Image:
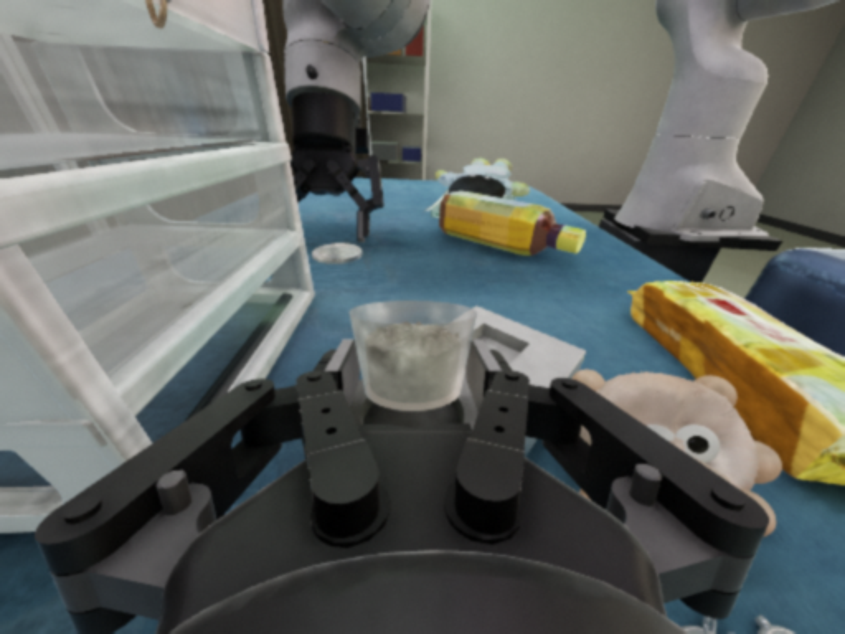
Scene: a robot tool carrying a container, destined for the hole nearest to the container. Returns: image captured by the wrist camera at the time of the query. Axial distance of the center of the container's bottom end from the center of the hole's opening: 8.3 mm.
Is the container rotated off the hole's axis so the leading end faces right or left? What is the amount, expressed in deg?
1° right

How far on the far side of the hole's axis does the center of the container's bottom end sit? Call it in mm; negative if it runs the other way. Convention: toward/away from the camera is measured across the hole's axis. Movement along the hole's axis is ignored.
6

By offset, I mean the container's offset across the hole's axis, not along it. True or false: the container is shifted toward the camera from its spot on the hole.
False

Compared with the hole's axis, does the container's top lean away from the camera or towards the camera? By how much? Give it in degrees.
20° away

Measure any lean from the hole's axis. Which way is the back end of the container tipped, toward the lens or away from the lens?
Away from the lens
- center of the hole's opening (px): [412, 410]
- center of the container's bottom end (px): [412, 389]
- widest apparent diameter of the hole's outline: 103 px
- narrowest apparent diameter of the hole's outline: 80 px
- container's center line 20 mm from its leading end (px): [413, 351]
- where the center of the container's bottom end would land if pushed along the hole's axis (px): [412, 401]
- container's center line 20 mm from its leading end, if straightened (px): [413, 358]
